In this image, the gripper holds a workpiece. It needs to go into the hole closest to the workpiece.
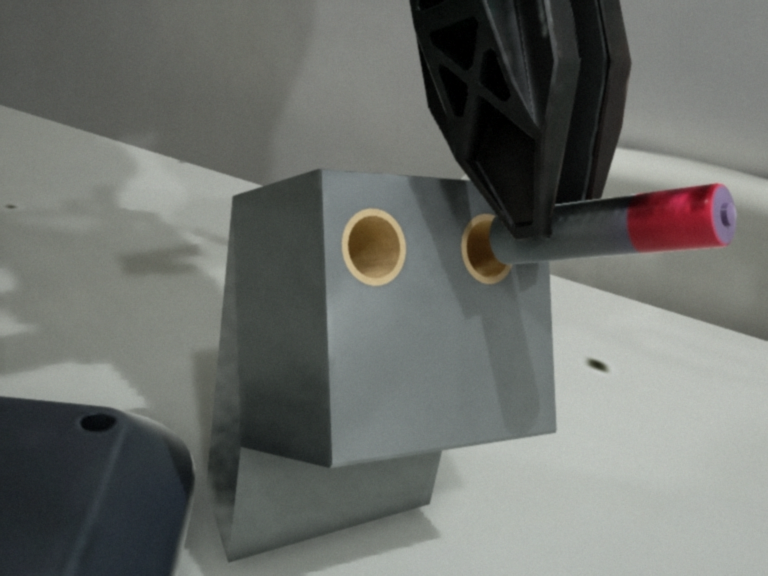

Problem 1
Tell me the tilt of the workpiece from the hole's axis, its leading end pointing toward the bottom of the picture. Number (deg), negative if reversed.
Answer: -1
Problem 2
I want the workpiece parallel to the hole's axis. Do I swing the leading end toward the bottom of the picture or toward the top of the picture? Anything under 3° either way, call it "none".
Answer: none
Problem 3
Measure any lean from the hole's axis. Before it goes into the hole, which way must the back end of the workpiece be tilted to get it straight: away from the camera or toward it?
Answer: The back end must be tilted 12° toward the camera.
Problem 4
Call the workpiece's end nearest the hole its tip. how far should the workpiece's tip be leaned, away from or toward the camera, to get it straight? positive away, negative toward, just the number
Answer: +12°
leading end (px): [502, 238]
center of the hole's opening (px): [488, 248]
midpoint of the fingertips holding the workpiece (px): [552, 238]
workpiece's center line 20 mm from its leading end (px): [594, 228]
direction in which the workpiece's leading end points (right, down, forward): [-0.73, 0.05, 0.69]
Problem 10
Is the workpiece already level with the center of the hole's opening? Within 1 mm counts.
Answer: no
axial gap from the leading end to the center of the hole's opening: 4.3 mm
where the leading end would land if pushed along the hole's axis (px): [487, 240]
